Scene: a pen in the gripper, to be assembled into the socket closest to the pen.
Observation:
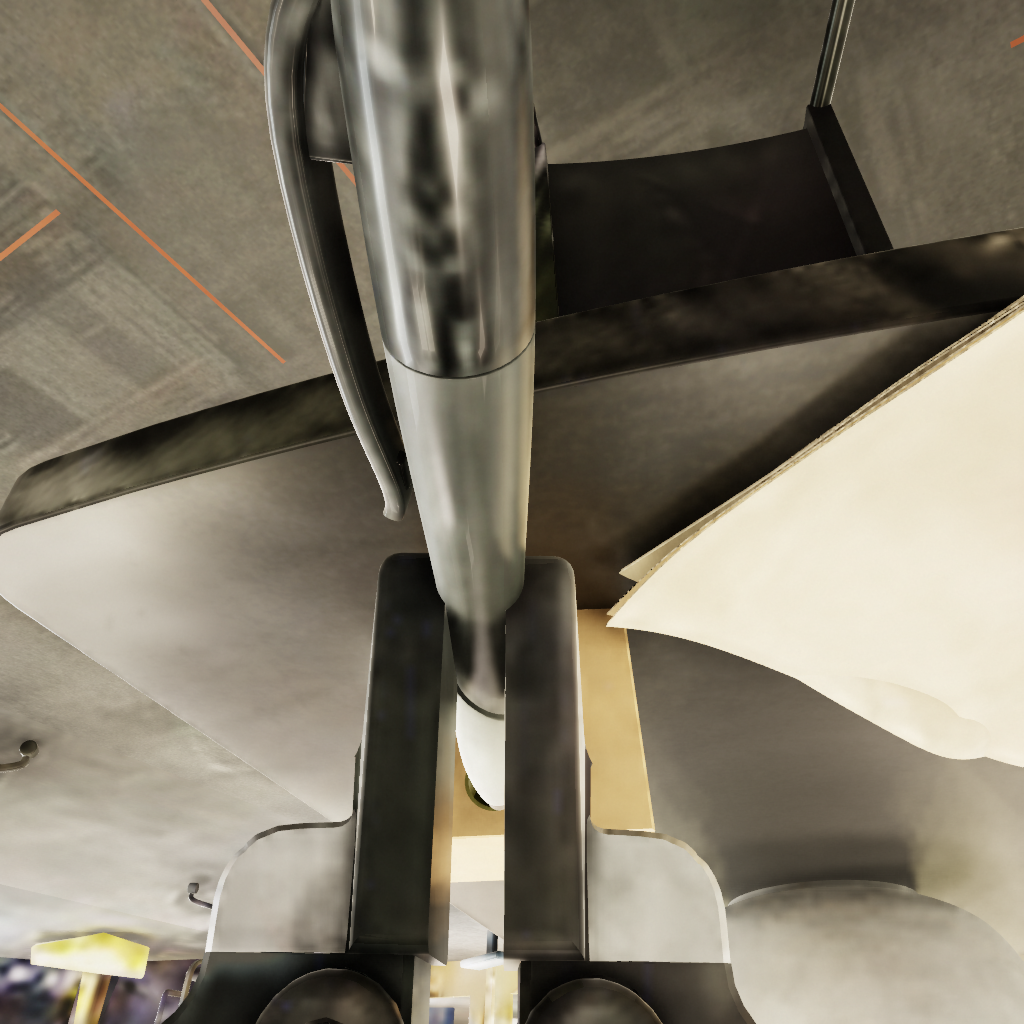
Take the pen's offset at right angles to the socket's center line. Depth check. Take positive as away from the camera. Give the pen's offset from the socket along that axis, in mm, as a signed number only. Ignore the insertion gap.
-6
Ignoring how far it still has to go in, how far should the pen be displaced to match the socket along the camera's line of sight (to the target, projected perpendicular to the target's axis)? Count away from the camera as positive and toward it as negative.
+6 mm
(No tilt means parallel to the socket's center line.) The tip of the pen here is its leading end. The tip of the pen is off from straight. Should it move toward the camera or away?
toward
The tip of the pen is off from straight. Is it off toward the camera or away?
away
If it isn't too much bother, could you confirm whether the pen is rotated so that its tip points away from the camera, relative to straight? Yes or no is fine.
Yes
